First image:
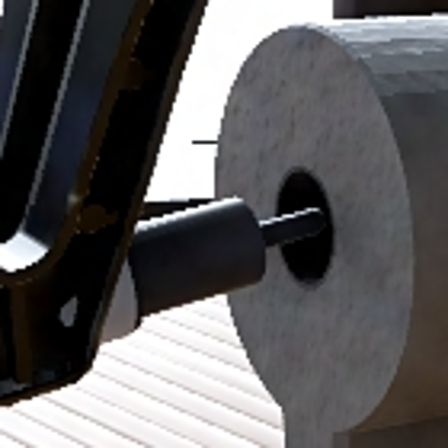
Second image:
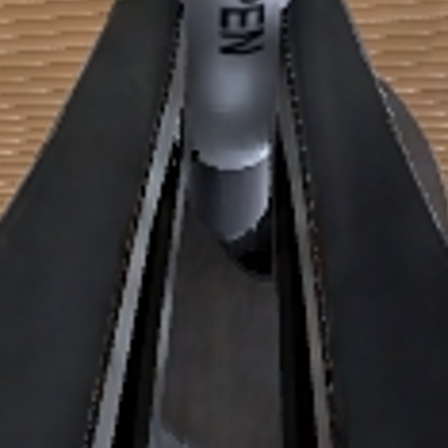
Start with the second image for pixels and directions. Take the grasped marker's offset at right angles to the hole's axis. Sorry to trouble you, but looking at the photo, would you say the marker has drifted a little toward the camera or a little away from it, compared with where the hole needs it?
toward
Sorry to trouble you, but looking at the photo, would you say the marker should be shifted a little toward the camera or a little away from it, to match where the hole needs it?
away
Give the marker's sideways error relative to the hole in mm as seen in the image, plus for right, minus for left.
-5.0 mm
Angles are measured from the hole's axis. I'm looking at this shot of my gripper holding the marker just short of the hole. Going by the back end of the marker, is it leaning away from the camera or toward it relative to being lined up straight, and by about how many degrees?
Away from the camera, 9°
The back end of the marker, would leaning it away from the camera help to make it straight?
No
